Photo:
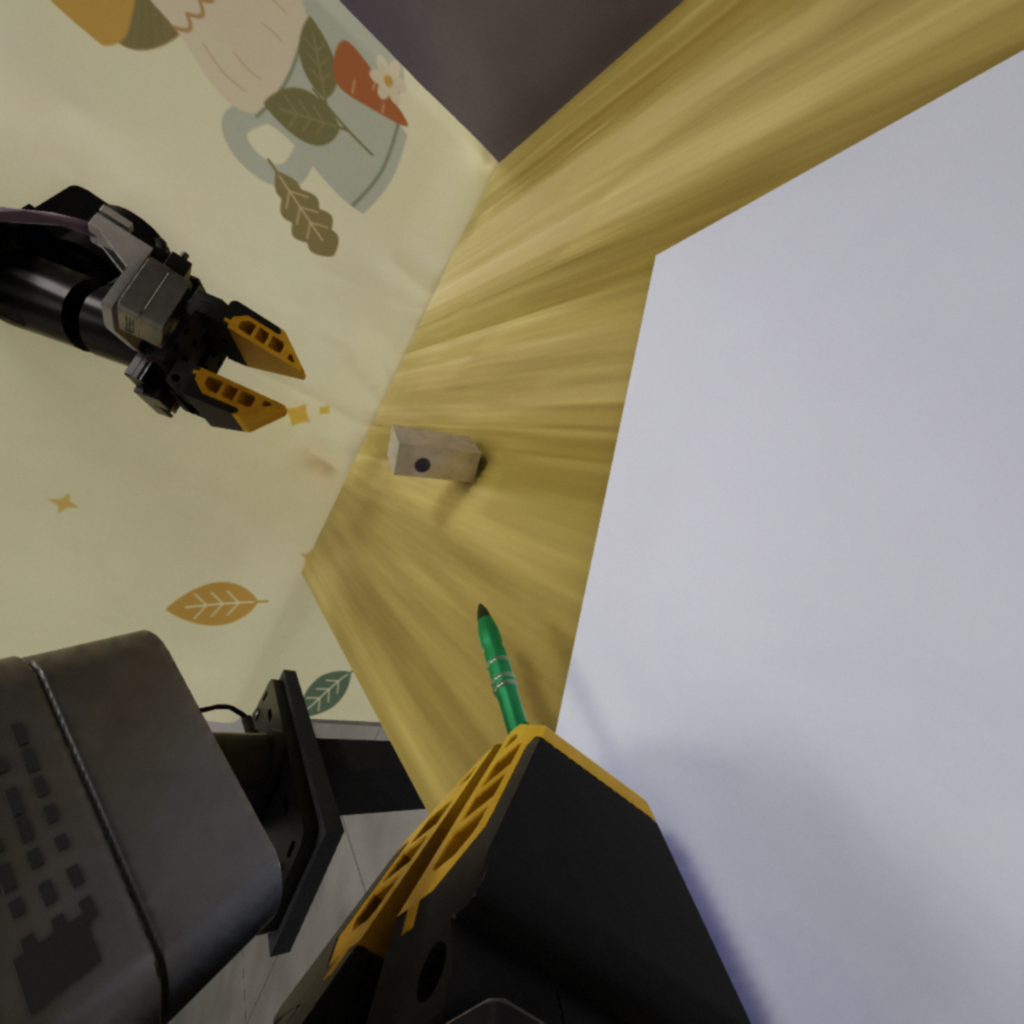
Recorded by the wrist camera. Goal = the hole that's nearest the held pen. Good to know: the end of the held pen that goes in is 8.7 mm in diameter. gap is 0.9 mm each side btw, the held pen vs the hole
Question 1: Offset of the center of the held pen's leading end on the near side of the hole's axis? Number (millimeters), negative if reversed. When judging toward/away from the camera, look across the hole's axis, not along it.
-4.9
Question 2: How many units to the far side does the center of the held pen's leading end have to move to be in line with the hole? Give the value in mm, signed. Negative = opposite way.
-4.9
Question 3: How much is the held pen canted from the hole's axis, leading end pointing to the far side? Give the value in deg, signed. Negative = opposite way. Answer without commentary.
0
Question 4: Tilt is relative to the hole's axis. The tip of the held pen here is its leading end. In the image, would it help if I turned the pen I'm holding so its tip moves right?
No
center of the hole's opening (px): (422, 465)
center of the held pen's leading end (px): (480, 604)
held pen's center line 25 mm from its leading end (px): (494, 653)
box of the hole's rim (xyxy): [414, 457, 430, 472]
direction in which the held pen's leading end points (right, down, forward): [-0.29, -0.57, 0.77]
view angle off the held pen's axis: 50°
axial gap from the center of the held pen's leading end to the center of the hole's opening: 122.7 mm
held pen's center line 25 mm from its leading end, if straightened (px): (499, 651)
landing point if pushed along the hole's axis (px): (424, 471)
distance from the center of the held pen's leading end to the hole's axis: 5.0 mm
